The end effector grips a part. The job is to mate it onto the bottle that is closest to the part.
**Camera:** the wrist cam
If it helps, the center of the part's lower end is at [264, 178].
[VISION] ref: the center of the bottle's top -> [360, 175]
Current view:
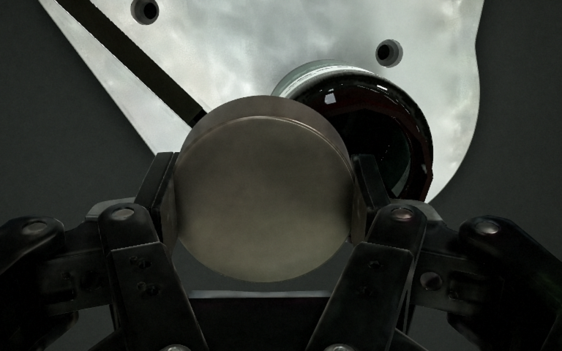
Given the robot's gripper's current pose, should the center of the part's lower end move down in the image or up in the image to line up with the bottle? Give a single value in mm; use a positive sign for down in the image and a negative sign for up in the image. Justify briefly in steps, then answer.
Leading end at [264, 178], bottle at [360, 175]
Gap along the axis ≈ 9.5 mm
Pushed straight on, it lands at [264, 171]
Its miss has a component of 5.3 px up in the image
Scale that way ≈ 2.95 px/mm
Offset = 5.3 / 2.95 = 1.8 mm
So: +1.8
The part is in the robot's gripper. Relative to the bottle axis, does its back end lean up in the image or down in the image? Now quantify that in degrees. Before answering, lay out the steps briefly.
Leading end at [264, 178]
10 mm back along its center line: [263, 192]
If it were straight, that would be at [264, 186]
The difference has a component of 6.5 px down in the image
At about 3.24 px/mm, that's 6.5 / 3.24 = 2.0 mm
Its back end leans asin(2.0 / 10) = 12° that way, so its leading end points up in the image
So: 12° down
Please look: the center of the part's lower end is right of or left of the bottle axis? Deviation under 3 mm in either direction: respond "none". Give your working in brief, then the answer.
Leading end at [264, 178], bottle at [360, 175]
Gap along the axis ≈ 9.5 mm
Pushed straight on, it lands at [264, 171]
Its miss has a component of 96.7 px left
Scale that way ≈ 3.03 px/mm
Offset = 96.7 / 3.03 = 31.9 mm
So: left
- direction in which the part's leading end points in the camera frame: [0.00, -0.43, 0.90]
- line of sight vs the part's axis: 26°
